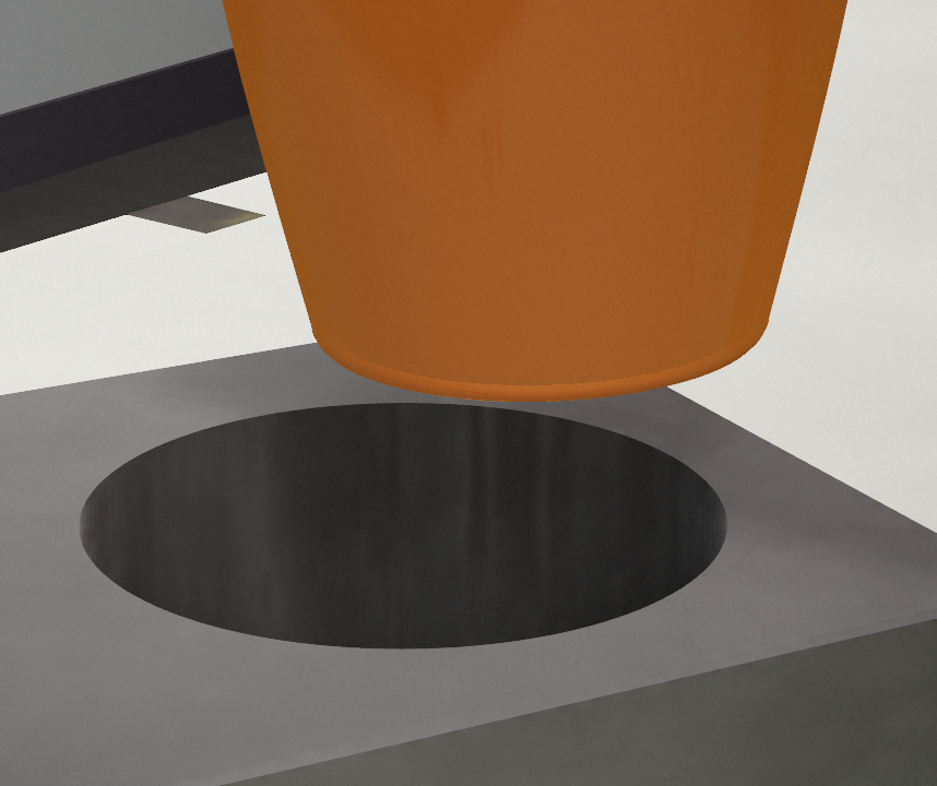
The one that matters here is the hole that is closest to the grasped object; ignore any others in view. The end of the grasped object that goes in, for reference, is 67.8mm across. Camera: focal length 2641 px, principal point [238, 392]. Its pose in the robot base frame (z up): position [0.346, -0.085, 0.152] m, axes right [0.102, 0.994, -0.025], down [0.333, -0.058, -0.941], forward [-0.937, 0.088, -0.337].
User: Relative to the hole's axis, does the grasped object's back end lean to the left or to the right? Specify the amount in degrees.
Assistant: Left, 1.7 deg

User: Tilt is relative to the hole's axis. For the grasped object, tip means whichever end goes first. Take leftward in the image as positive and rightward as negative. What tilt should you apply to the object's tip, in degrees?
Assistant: 1.7°

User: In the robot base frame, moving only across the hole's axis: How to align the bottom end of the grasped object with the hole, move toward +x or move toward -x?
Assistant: +x

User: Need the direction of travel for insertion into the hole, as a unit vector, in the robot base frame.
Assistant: [0.00, 0.00, -1.00]

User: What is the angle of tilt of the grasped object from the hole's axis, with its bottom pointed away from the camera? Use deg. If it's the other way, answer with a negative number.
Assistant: -0.3

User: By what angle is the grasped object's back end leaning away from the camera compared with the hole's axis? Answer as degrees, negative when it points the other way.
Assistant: +0.3

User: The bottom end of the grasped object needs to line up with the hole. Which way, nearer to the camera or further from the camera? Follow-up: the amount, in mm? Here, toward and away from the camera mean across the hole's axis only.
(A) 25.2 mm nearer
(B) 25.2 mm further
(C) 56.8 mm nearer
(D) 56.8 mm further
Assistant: A

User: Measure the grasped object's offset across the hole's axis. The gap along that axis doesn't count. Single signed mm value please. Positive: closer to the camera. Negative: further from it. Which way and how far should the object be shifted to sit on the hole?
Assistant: 25.2

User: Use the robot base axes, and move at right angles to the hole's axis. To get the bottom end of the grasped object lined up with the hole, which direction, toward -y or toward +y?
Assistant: -y

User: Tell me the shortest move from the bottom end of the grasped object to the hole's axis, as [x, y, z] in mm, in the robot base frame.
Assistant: [21.9, -19.6, 0.0]

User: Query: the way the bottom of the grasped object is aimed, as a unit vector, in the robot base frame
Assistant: [0.01, 0.03, -1.00]

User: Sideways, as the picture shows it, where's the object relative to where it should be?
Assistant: Too far right

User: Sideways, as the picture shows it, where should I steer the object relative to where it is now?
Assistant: Further left
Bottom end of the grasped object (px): [538, 331]
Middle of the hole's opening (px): [400, 511]
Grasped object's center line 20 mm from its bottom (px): [535, 162]
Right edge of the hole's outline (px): [726, 515]
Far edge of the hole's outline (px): [408, 402]
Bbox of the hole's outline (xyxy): [79, 403, 727, 648]
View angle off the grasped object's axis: 71.9 deg
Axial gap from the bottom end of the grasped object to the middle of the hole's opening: 12.1 mm
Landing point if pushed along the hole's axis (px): [537, 430]
